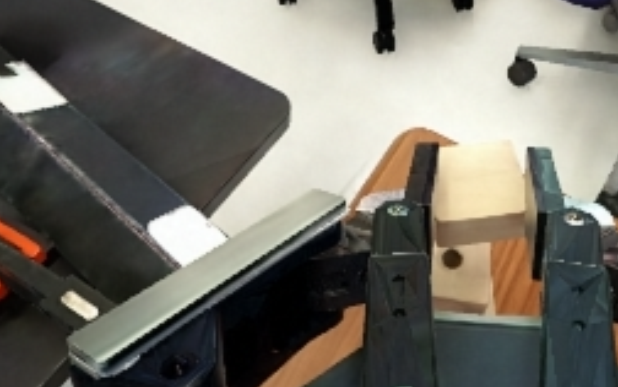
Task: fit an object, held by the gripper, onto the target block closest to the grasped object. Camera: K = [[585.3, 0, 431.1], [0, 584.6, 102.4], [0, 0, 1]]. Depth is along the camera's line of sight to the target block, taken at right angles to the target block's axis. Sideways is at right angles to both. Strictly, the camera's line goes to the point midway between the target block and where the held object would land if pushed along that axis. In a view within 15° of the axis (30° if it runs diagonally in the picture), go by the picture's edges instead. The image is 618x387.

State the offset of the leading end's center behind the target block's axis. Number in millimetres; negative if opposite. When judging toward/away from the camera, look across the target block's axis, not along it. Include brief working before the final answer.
Leading end at [474, 205], target block at [452, 258]
Gap along the axis ≈ 34.8 mm
Pushed straight on, it lands at [453, 254]
Its miss has a component of 3.7 px away from the viewer
Scale that way ≈ 2.42 px/mm
Offset = 3.7 / 2.42 = 1.5 mm
=> 1.5

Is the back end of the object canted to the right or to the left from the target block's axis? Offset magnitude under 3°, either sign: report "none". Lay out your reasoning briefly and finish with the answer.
Leading end at [474, 205]
10 mm back along its center line: [475, 186]
If it were straight, that would be at [481, 189]
The difference has a component of 6.4 px to the left
At about 3.21 px/mm, that's 6.4 / 3.21 = 2.0 mm
Its back end leans asin(2.0 / 10) = 12° that way, so its leading end points to the right
=> Left

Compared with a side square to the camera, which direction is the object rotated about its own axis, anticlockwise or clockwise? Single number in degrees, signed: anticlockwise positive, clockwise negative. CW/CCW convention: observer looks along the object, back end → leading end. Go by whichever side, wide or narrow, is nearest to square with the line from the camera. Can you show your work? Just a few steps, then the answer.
Across its leading end, its midline runs from [428, 211] to [518, 199]
Square to the camera, that would run from [428, 202] to [520, 209]
So it's rolled about 14° anticlockwise
=> 14

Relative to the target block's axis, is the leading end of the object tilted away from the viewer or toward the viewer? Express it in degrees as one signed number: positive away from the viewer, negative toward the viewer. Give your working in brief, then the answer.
Leading end at [474, 205]
10 mm back along its center line: [475, 186]
If it were straight, that would be at [481, 189]
The difference has a component of 0.0 px away from the viewer
At about 2.59 px/mm, that's 0.0 / 2.59 = 0.0 mm
Its back end leans asin(0.0 / 10) = 0° that way
=> 0

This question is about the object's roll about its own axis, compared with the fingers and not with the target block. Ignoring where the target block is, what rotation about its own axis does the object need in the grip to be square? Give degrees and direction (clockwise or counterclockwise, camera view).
12° clockwise

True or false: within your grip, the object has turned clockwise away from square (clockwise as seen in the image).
False

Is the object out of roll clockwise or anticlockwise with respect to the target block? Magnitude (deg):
Anticlockwise, 12°

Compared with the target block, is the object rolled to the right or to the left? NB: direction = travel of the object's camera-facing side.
Right

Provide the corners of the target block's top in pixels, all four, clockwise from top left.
[416, 216], [492, 228], [491, 304], [408, 292]

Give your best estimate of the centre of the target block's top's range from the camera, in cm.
22.3 cm

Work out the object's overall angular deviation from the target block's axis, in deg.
11°
